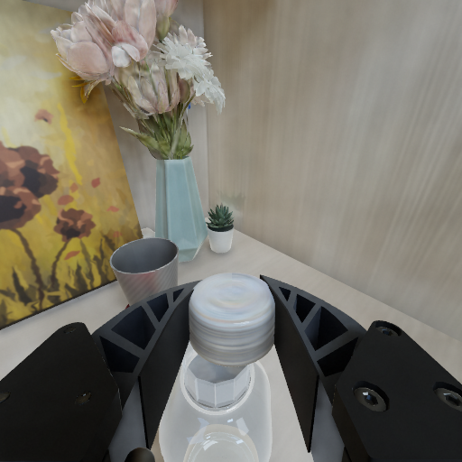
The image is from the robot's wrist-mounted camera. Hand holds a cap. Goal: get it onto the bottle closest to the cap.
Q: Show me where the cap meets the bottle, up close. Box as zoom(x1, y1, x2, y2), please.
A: zoom(150, 240, 320, 410)
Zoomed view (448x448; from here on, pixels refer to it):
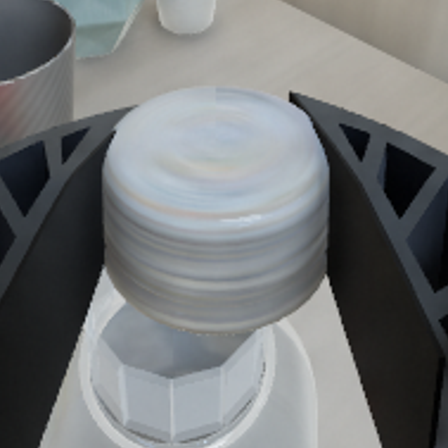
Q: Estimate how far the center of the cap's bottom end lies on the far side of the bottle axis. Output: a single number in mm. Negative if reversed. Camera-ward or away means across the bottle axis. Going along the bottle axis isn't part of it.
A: 2.7
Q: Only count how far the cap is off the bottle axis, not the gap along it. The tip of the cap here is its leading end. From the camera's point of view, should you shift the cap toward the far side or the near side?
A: The near side
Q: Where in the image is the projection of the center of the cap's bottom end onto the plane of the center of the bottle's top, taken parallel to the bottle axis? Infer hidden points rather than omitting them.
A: [215, 271]
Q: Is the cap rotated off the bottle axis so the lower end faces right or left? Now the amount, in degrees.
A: Right, 1 degree
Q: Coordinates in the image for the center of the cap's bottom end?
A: [216, 236]
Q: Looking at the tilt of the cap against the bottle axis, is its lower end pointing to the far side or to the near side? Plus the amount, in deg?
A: Near side, 9 degrees
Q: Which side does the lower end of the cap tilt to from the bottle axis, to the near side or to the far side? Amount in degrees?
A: Near side, 9 degrees
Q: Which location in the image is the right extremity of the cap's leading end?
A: [329, 233]
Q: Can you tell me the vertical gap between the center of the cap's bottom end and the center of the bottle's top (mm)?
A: 9.8 mm
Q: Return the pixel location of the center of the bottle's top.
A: [177, 285]
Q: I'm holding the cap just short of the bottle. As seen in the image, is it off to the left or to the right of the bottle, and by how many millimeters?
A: To the right, 7.2 mm
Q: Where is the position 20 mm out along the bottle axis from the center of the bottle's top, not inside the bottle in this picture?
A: [175, 209]
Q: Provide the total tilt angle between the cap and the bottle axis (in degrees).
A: 9 degrees
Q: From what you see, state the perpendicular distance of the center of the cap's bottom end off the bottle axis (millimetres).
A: 7.7 mm
